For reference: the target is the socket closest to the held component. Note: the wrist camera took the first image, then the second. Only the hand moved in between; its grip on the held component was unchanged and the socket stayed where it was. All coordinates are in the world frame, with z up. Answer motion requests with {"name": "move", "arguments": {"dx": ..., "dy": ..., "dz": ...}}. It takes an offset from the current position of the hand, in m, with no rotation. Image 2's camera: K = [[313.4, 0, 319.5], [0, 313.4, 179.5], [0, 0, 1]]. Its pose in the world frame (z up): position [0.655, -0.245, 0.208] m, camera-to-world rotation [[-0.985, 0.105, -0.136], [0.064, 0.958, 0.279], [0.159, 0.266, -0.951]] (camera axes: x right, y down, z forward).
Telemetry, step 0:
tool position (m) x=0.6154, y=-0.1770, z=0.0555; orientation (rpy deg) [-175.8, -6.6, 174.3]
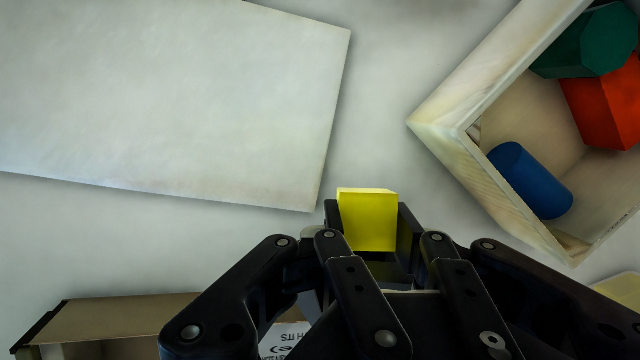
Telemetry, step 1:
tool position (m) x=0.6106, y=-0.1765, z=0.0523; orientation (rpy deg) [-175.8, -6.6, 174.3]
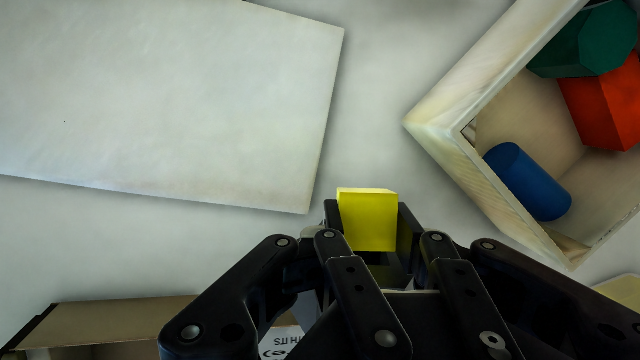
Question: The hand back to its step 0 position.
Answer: {"name": "move", "arguments": {"dx": 0.0048, "dy": -0.0005, "dz": 0.0032}}
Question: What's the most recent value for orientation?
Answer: [-175.8, -6.6, 174.3]
